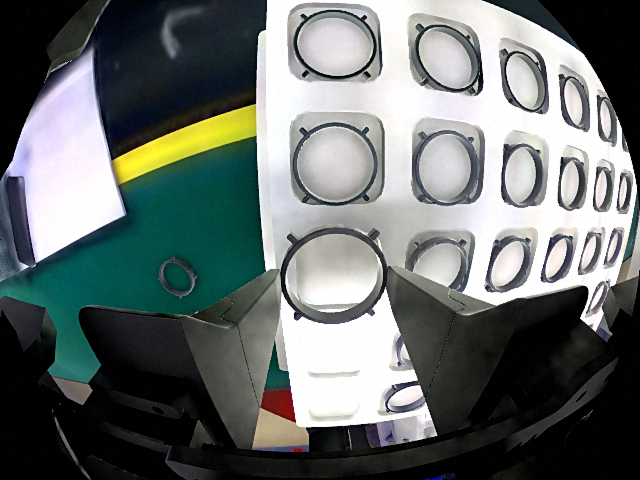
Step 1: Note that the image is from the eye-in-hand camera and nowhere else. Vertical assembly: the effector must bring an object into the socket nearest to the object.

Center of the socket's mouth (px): (338,273)
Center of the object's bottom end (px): (333,273)
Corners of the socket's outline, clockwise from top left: (293,233), (382,230), (376,306), (297,310)
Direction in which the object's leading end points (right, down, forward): [-0.05, -0.31, 0.95]
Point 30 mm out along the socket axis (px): (344,299)
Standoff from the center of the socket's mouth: 3.9 cm
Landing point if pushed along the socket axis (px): (327,244)
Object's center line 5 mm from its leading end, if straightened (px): (334,278)
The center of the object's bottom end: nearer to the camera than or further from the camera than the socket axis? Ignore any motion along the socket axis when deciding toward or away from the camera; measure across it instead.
Nearer
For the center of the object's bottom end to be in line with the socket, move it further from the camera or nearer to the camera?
Further
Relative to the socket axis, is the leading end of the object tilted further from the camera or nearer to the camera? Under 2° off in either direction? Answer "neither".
neither
